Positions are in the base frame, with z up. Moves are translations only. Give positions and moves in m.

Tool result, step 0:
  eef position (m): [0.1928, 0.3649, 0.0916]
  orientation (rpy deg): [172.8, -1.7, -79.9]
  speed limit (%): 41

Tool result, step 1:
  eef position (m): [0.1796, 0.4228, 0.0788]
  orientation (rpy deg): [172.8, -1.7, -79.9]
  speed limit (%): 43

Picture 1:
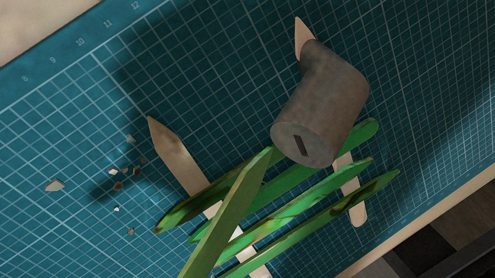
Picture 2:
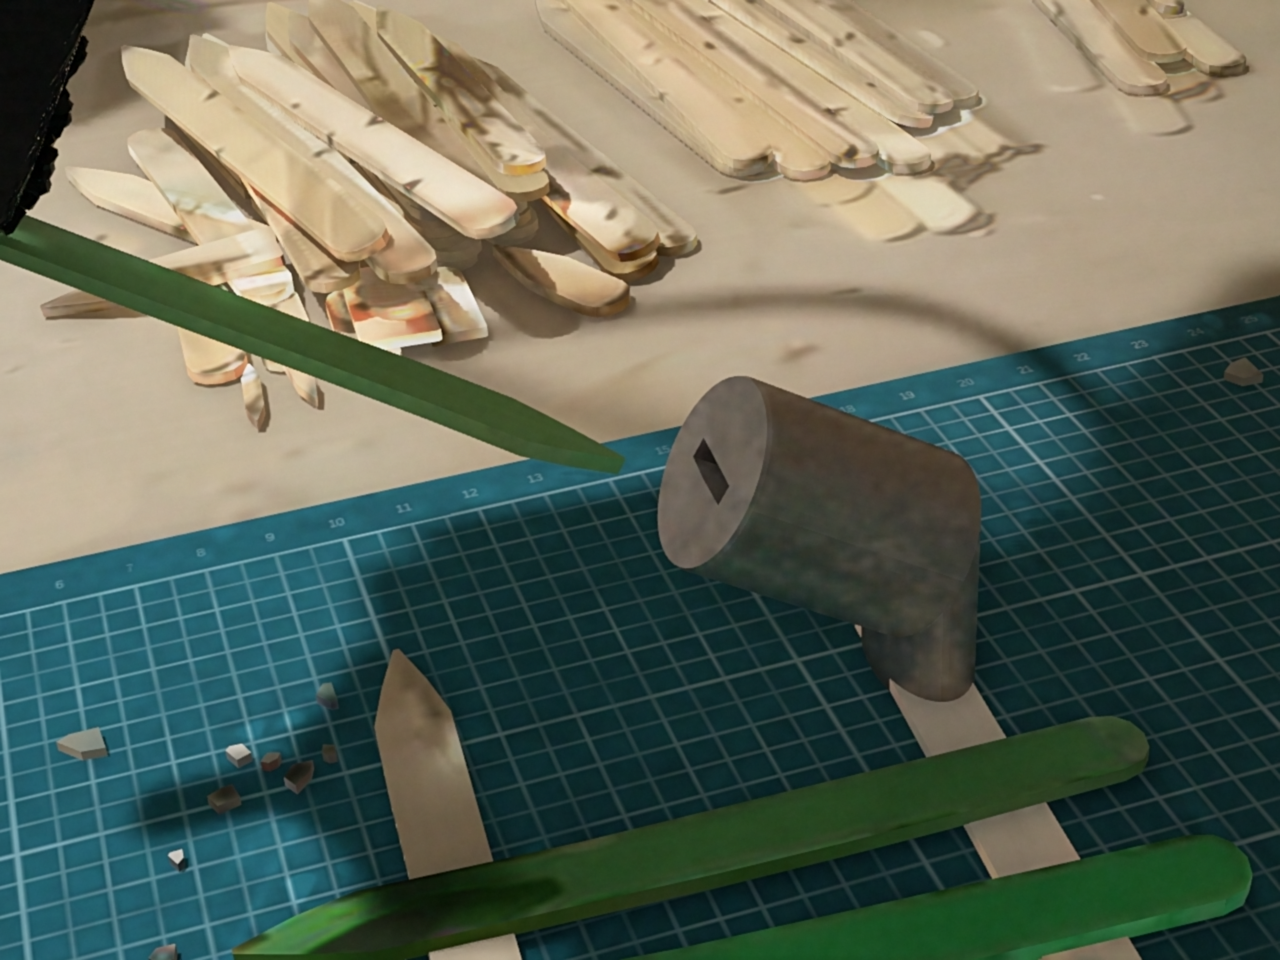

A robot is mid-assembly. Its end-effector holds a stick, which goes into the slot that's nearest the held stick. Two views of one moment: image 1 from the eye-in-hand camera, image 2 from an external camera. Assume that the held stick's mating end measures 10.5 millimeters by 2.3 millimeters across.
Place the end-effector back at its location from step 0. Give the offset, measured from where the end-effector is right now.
[0.0132, -0.0579, 0.0128]
